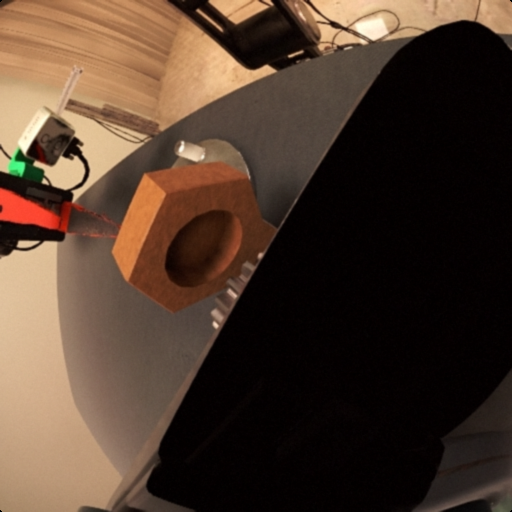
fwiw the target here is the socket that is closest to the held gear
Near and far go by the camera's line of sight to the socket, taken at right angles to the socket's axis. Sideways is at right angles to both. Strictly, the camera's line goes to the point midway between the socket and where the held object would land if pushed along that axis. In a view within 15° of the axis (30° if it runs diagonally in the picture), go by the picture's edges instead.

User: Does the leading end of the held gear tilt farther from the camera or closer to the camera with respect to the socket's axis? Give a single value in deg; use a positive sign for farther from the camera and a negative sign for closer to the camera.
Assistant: -2

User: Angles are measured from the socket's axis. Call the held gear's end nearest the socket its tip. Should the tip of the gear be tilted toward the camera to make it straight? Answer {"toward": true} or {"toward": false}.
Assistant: {"toward": false}

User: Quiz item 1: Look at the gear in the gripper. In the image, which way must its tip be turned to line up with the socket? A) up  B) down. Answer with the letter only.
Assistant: A

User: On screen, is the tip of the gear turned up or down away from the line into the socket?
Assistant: down

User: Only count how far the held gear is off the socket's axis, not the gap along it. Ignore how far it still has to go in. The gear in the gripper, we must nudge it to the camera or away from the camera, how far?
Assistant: To the camera, 6.1 mm.
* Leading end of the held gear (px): (248, 291)
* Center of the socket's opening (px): (206, 251)
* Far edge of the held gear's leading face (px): (261, 303)
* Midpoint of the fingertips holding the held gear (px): (279, 309)
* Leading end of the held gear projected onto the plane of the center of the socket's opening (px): (212, 256)
